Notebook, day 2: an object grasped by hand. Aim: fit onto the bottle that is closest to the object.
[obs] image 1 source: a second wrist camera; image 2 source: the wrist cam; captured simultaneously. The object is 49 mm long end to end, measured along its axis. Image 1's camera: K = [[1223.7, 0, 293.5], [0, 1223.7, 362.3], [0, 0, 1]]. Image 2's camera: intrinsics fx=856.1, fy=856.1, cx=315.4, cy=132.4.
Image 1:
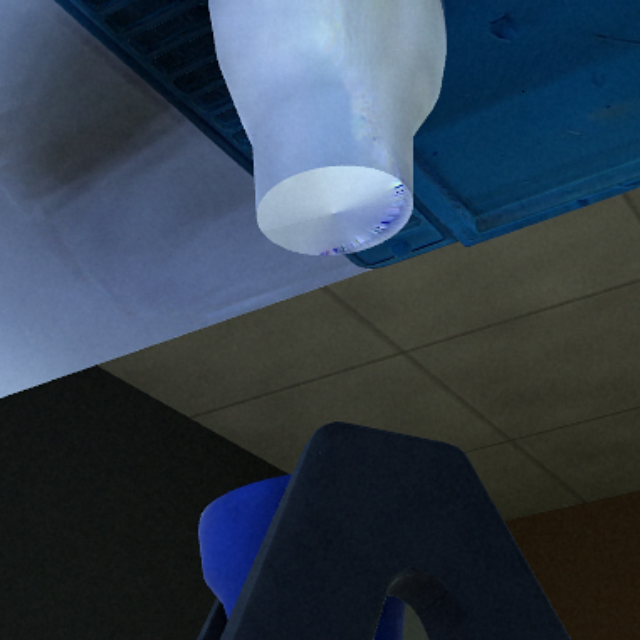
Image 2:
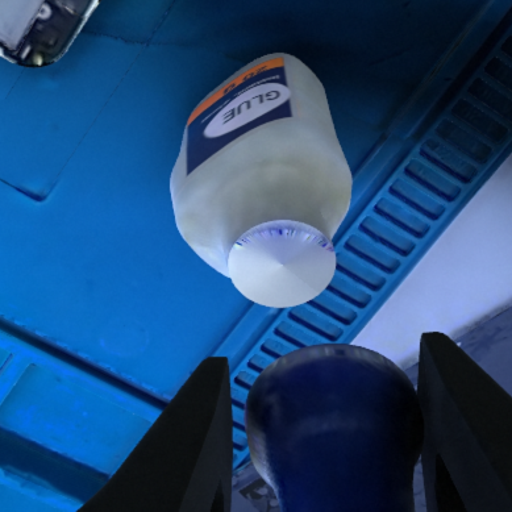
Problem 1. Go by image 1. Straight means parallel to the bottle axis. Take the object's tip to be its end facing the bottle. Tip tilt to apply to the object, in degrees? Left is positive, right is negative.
-3°

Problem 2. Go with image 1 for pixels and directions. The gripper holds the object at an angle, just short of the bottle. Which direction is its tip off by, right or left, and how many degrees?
Left, 3 degrees

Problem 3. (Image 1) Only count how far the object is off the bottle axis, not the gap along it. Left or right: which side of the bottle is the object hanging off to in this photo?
left

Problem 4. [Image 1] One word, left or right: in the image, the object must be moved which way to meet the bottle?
right

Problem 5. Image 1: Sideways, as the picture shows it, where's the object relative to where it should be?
Too far left

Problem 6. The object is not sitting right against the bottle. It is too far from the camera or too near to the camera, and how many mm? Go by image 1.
Too far from the camera, by 3.4 mm.

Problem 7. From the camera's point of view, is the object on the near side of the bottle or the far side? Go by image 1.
The far side.
